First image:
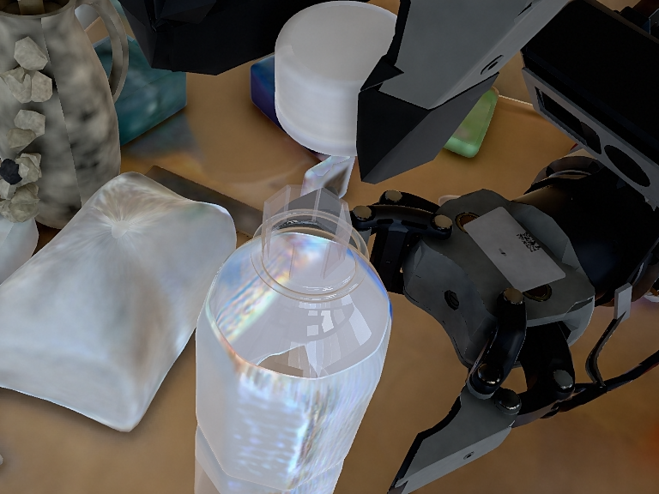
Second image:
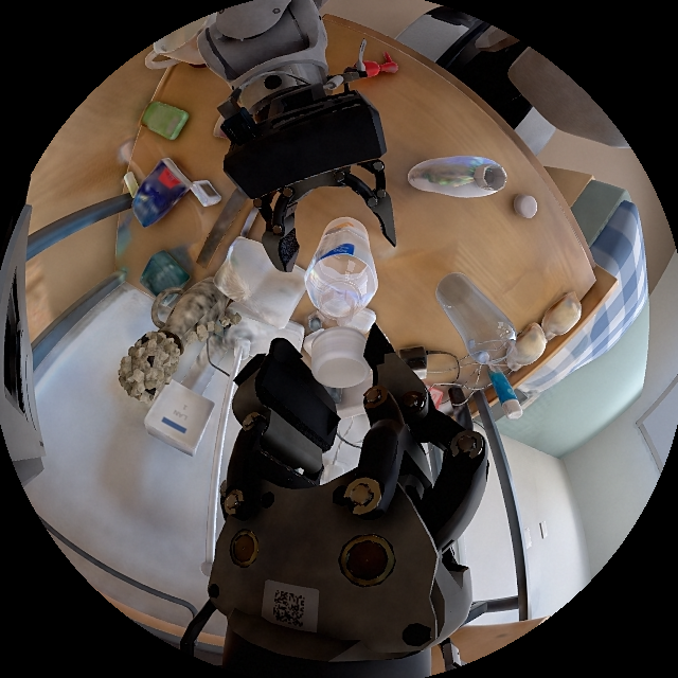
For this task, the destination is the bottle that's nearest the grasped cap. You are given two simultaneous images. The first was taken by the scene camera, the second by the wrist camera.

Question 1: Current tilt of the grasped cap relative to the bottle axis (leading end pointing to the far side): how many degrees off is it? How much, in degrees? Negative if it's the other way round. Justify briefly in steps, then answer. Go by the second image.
If it were straight, the grasped cap would be seen about 39° from end-on
It's seen about 47° from end-on
Its rear end leans 47 - 39 = 8° to the far side, so its leading end points to the near side
Answer: -8
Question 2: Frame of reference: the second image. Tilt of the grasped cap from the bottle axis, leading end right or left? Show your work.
Leading end at [339, 346]
10 mm back along its center line: [340, 361]
If it were straight, that would be at [338, 359]
The difference has a component of 2.1 px right
At about 2.01 px/mm, that's 2.1 / 2.01 = 1.0 mm
Its rear end leans asin(1.0 / 10) = 6° that way, so its leading end points left
Answer: Left
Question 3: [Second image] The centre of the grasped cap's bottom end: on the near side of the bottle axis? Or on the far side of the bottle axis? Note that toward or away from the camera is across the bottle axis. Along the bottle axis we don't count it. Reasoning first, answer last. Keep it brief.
The second image: leading end at [339, 346], bottle at [336, 312]
The first image: leading end at [343, 106], bottle at [308, 214]
Let g be the gap along the axis, d the offset away from the second image's camera, and s the offset to the right in the second image
s ≈ 4.0 mm
In the second image it looks 17.6 mm out along the axis: 0.52 g + 0.85 d - 0.02 s = 17.6
In the first image it looks 24.6 mm out along the axis: 0.7 g - 0.22 d - 0.68 s = 24.6
Solving: g = 38.2 mm, d = -2.6 mm
Answer: Near side
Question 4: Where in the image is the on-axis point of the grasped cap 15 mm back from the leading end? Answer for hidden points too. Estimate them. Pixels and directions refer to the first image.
[347, 51]
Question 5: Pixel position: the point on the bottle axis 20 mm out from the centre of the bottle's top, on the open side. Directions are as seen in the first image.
[318, 157]
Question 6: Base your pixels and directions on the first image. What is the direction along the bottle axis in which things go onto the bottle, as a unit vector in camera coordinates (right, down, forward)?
[-0.14, 0.66, 0.74]
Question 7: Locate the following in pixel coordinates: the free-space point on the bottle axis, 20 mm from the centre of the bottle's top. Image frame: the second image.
[334, 330]
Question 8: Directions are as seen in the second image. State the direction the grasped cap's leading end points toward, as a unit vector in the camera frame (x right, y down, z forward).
[-0.05, -0.71, 0.70]
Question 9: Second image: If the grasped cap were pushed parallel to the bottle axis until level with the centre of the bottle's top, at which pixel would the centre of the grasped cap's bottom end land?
[342, 310]
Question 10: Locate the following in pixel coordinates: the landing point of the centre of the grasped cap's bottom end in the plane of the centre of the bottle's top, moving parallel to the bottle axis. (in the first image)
[320, 225]
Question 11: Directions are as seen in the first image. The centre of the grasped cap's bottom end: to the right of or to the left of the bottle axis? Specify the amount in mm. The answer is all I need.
Right, 3.6 mm
